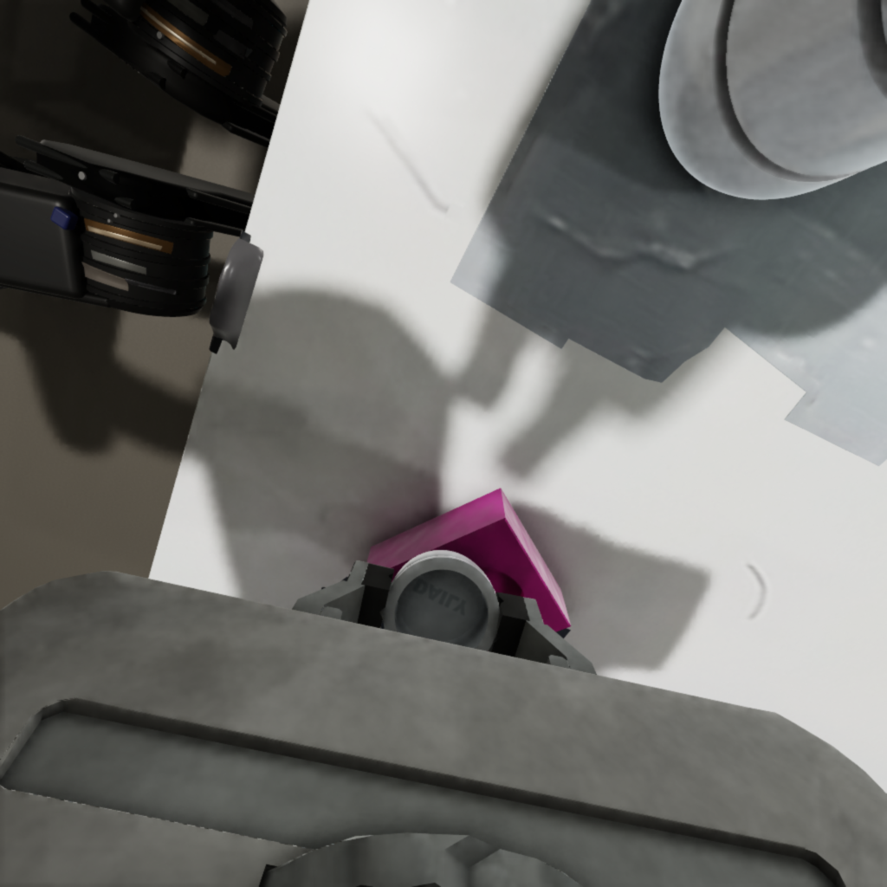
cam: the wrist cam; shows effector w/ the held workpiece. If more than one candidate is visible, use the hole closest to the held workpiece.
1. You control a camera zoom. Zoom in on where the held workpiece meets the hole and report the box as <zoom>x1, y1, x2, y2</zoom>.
<zoom>320, 410, 580, 670</zoom>
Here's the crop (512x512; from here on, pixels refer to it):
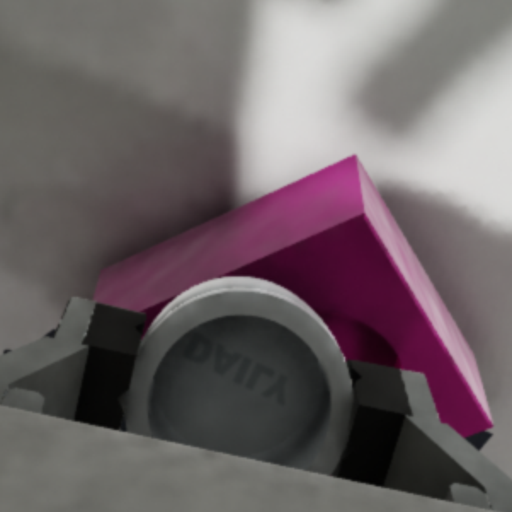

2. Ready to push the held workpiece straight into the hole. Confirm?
Not yet. Tilt the held workpiece's tail end 4° to the left and 27° away from the viewer, pivoting on its leading end. Move the held workpiece 14.3 mm to the right and 17.5 mm away from the viewer. Then push it straight in.

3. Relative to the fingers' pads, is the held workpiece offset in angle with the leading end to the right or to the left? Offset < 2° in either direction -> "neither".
neither
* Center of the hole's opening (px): (305, 386)
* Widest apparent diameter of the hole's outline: 197 px
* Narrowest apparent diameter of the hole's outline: 148 px
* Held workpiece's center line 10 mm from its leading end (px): (238, 389)
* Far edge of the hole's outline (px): (304, 457)
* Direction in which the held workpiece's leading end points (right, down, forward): [-0.04, 0.02, 1.00]
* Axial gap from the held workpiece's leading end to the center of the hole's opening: 14.0 mm
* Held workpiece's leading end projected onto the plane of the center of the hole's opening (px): (239, 322)
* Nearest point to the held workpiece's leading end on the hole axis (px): (308, 438)
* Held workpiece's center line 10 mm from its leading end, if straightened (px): (234, 412)
